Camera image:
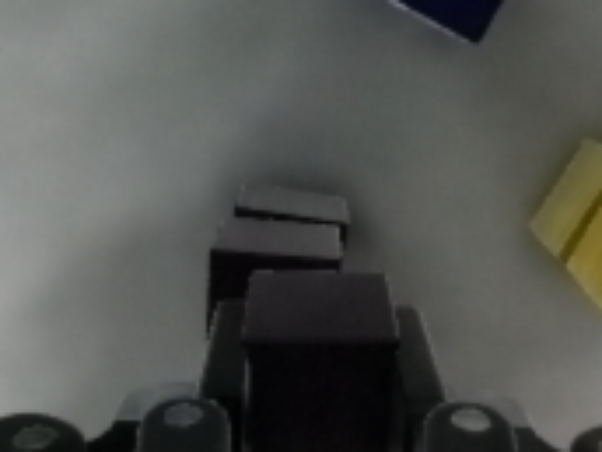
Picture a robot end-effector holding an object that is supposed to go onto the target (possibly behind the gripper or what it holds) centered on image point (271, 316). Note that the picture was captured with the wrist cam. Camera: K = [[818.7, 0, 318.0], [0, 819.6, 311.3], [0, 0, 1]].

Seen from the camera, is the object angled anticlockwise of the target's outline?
Yes

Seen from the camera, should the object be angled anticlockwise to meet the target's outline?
No

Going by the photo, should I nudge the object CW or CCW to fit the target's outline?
Nudge it 4° CW.

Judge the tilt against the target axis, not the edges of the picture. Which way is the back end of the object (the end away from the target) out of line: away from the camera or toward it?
Away from the camera

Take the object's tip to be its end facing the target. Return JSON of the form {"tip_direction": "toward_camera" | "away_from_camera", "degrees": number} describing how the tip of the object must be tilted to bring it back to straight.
{"tip_direction": "away_from_camera", "degrees": 7}

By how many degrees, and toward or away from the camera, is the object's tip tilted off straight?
7 degrees, toward the camera.

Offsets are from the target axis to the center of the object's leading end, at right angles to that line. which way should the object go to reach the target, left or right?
left

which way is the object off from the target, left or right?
right
